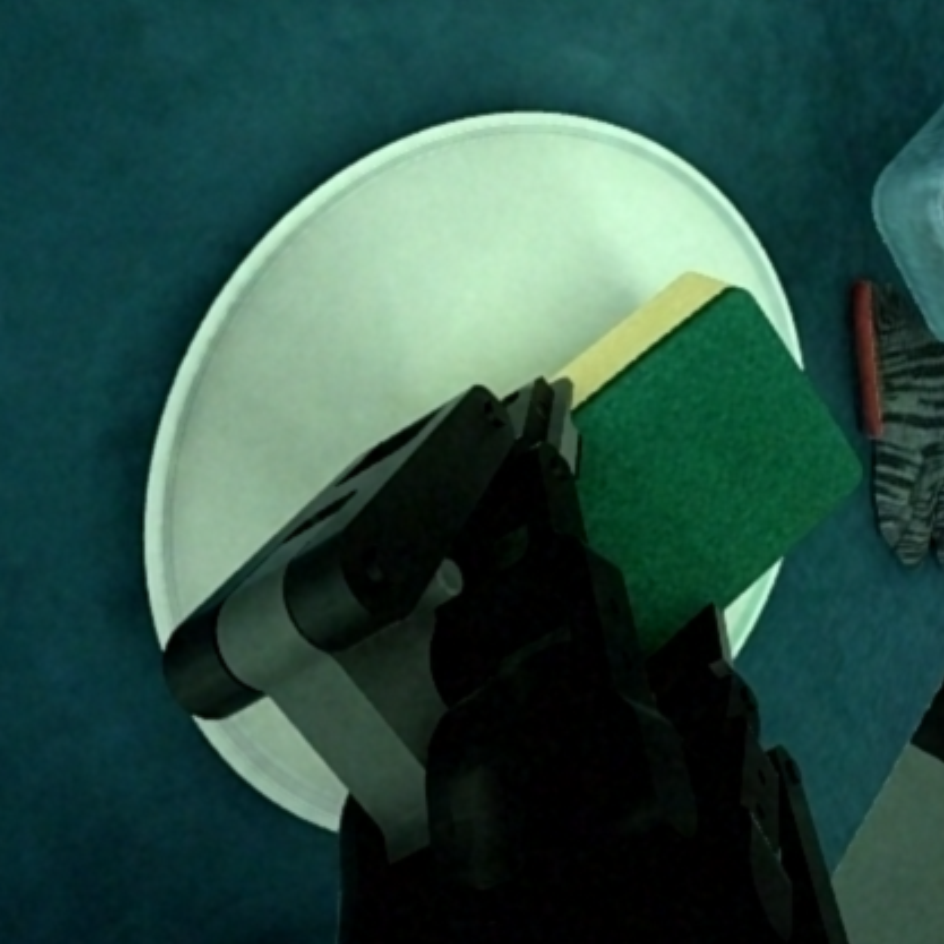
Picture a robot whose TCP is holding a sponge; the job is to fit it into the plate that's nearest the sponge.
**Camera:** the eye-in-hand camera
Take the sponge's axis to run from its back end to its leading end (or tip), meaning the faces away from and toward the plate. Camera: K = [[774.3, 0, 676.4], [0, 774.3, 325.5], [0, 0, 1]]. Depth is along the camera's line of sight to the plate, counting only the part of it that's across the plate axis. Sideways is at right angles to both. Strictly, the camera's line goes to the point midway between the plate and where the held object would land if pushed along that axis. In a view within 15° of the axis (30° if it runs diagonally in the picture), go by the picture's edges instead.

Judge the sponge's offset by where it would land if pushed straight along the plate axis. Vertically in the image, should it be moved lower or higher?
Lower
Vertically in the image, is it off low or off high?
High
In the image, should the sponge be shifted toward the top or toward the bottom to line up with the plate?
Toward the bottom
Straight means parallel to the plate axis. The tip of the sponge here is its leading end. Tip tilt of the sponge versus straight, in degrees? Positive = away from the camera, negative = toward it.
+13°
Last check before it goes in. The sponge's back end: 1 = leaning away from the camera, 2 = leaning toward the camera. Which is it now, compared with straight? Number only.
2
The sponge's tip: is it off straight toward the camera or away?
Away, by 13°.
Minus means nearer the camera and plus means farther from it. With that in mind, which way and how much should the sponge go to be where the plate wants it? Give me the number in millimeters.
+1.7 mm
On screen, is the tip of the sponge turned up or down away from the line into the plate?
up
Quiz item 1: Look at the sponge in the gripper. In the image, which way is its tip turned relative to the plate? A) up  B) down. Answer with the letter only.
A
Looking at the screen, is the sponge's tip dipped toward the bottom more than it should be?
No
